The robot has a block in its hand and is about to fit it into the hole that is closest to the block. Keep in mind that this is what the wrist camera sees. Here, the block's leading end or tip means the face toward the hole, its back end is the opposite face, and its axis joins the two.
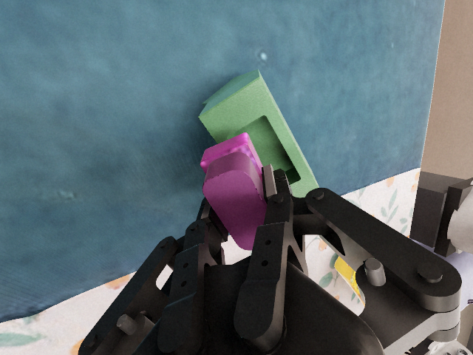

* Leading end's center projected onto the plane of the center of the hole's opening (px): (245, 161)
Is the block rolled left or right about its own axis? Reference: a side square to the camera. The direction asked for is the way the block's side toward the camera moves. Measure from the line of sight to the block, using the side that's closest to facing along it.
Left
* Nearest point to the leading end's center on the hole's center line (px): (267, 175)
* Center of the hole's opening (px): (265, 159)
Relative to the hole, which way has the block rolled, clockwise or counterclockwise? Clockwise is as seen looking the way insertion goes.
Clockwise
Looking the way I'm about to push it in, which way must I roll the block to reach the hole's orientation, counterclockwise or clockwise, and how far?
Counterclockwise, 7°.
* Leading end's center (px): (244, 177)
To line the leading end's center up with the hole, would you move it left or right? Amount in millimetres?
Right, 17 mm
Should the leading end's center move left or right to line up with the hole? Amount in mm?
Right, 17 mm
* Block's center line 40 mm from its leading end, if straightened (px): (242, 214)
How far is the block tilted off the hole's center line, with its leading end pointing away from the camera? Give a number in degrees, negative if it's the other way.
0
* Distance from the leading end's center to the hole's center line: 17 mm
